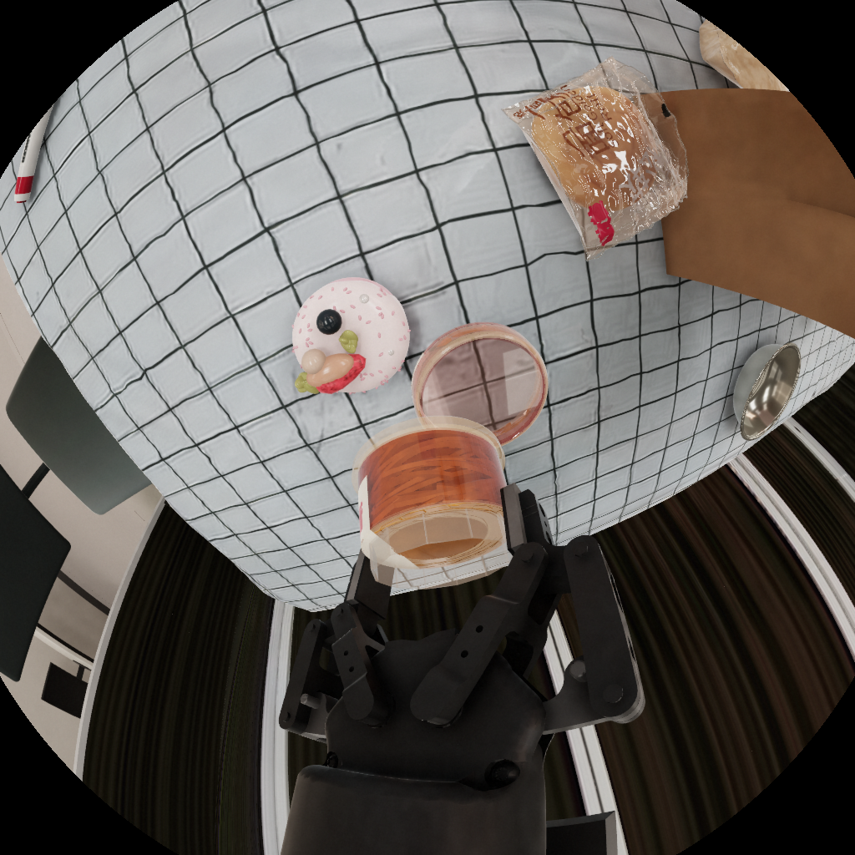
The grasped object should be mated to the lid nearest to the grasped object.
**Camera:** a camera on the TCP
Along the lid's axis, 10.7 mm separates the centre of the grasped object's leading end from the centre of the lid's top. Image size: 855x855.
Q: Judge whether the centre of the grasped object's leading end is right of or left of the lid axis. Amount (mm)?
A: Left, 40.5 mm

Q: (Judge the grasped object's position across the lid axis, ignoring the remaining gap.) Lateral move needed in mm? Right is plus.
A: 40.5 mm

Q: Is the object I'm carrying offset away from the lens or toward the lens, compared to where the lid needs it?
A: It's offset away from the lens.
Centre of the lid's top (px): [485, 398]
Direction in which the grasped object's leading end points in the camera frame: [-0.13, -0.73, 0.67]

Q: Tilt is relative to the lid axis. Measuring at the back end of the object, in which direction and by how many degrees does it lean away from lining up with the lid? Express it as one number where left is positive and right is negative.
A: +2°

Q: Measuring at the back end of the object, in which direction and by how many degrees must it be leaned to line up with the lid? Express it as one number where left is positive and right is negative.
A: -2°
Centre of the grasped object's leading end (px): [428, 467]

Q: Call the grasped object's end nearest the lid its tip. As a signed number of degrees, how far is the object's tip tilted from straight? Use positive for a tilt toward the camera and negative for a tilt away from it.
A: +11°

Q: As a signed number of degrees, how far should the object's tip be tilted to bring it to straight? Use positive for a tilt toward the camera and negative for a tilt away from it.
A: -11°
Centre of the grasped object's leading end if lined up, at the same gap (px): [490, 409]
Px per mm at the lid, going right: 1.9
